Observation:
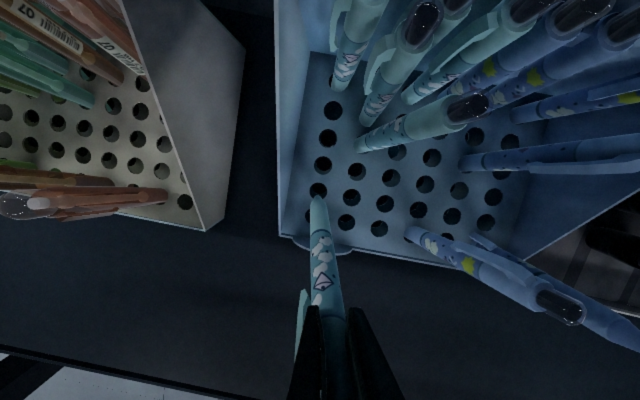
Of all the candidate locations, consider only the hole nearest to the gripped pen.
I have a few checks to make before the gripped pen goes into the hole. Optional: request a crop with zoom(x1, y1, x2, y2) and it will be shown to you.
zoom(280, 140, 380, 240)
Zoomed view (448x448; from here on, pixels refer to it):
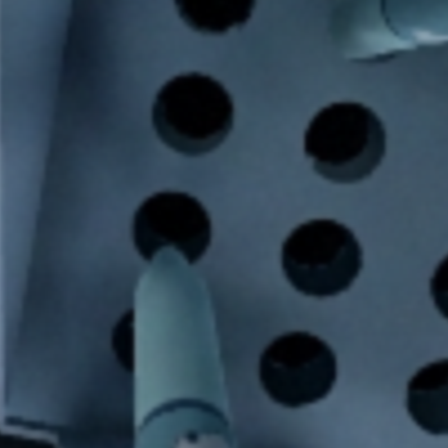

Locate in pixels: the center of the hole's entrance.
(171, 230)

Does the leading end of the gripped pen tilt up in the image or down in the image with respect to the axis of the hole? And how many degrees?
Up, 13°

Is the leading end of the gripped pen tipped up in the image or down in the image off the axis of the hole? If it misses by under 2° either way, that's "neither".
Up

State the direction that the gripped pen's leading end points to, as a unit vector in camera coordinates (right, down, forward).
[-0.04, -0.42, 0.91]

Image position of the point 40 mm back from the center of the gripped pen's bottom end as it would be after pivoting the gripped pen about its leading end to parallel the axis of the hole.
(142, 316)

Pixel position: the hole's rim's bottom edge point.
(171, 270)

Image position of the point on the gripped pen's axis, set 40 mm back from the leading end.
(180, 393)

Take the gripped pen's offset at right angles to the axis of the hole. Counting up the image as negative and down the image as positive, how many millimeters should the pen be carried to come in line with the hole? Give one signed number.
-2.2 mm

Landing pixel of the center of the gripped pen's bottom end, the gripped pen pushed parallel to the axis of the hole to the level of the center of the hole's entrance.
(169, 245)

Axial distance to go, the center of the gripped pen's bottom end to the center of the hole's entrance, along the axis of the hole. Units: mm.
Unclear when looking along the axis: about 0 to 14 mm. A side view would settle it.

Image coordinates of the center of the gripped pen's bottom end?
(167, 251)
